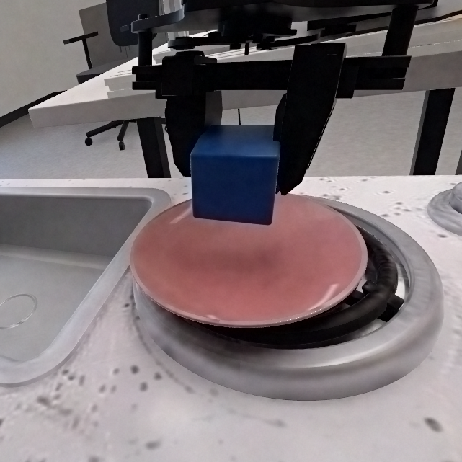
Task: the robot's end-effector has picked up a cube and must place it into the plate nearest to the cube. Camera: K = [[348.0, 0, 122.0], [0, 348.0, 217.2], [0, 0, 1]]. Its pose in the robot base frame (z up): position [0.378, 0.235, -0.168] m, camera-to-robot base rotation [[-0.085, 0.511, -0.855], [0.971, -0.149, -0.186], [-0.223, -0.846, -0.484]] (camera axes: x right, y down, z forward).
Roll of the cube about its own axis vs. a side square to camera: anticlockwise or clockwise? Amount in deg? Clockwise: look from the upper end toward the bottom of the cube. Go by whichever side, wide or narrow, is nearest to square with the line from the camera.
Clockwise, 7°

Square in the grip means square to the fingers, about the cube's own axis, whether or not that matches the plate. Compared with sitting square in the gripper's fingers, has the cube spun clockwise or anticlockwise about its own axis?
Anticlockwise

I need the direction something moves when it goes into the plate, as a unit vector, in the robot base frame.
[0.00, 0.00, -1.00]

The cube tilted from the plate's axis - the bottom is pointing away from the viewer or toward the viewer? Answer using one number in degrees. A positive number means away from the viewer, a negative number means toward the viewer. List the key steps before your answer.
If it were straight, the cube would be seen about 60° from end-on
It's seen about 57° from end-on
Its upper end leans 60 - 57 = 3° toward the viewer, so its bottom points away from the viewer
So: 3

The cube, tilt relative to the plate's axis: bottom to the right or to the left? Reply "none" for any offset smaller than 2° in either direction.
Left

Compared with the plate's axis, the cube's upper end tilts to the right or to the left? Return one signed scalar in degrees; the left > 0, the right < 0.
-5

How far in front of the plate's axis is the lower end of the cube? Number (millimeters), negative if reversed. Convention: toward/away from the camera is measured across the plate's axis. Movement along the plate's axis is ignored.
-0.9
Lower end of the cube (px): (235, 202)
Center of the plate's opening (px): (235, 240)
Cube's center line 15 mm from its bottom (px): (236, 171)
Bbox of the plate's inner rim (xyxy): [135, 191, 359, 319]
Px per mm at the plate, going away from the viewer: 1.3
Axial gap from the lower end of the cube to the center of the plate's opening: 19.1 mm
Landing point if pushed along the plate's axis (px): (238, 239)
